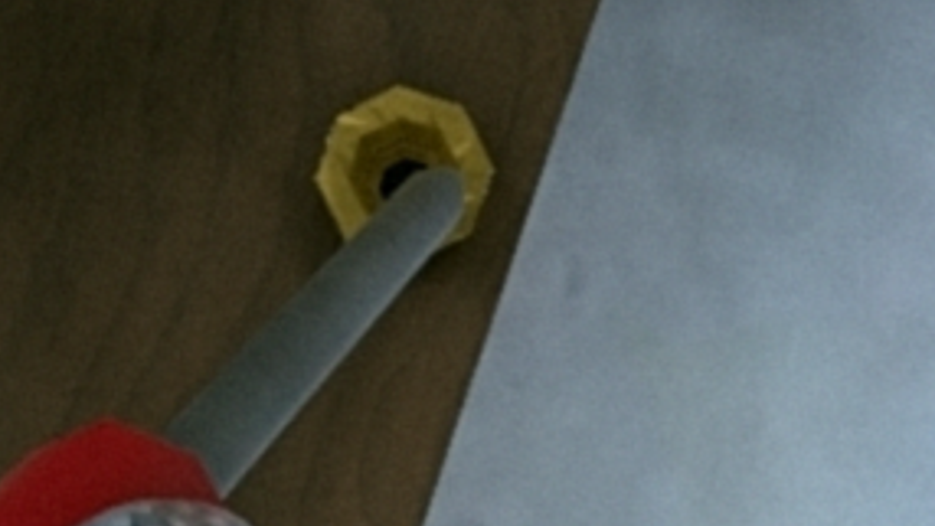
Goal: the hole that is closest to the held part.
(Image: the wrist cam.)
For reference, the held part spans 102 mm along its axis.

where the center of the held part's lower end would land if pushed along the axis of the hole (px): [452, 178]
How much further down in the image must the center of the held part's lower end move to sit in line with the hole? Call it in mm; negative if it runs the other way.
-0.5
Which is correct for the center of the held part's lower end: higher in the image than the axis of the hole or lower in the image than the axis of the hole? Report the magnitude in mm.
lower, 0.5 mm
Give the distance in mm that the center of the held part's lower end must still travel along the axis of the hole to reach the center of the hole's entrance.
Can't tell exactly when looking along the axis: about 0 to 11 mm. A look from the side would settle it.
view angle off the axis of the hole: 1.3 deg
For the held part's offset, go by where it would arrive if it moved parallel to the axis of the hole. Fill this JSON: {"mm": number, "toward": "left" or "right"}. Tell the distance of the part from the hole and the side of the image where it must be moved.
{"mm": 4.7, "toward": "left"}
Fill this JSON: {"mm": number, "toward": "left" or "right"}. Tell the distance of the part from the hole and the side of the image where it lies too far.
{"mm": 4.7, "toward": "right"}
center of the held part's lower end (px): [453, 177]
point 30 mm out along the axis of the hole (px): [401, 165]
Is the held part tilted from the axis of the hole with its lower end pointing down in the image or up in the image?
up
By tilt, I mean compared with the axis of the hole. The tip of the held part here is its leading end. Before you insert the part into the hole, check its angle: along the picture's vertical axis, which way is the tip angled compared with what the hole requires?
Up
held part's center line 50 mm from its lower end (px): [267, 382]
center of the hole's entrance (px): [403, 173]
